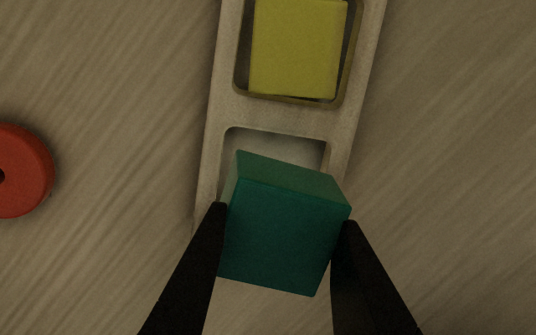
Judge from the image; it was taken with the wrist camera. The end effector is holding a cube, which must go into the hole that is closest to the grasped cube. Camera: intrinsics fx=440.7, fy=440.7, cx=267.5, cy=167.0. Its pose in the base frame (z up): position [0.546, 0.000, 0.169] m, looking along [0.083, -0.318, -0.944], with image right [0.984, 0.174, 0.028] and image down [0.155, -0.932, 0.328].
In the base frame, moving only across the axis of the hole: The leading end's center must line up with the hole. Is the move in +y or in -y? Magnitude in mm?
0.1 mm +y
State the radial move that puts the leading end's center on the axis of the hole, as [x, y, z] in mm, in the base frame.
[0.6, 0.1, 0.0]
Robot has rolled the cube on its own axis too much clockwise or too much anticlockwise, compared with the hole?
clockwise
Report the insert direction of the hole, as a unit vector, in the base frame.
[0.00, 0.00, -1.00]
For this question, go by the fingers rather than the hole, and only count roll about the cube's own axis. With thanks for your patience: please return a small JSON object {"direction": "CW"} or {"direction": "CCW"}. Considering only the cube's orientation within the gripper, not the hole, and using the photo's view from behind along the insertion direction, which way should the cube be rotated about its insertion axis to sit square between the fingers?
{"direction": "CCW"}
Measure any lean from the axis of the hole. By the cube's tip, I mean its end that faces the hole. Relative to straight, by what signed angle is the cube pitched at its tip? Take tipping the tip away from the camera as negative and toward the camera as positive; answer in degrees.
+2°
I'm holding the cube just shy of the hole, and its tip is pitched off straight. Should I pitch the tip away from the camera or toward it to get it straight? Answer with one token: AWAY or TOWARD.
AWAY
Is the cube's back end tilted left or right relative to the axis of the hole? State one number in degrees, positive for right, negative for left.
4
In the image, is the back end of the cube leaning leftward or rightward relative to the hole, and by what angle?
Rightward, 4°
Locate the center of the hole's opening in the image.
[270, 183]
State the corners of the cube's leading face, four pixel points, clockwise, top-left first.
[236, 147], [333, 174], [301, 255], [208, 233]
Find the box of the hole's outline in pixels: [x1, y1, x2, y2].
[210, 124, 333, 237]
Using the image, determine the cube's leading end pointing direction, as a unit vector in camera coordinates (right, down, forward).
[-0.09, -0.36, 0.93]
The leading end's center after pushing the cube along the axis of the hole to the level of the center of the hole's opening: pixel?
[268, 183]
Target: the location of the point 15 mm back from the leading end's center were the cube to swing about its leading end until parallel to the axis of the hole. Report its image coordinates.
[272, 224]
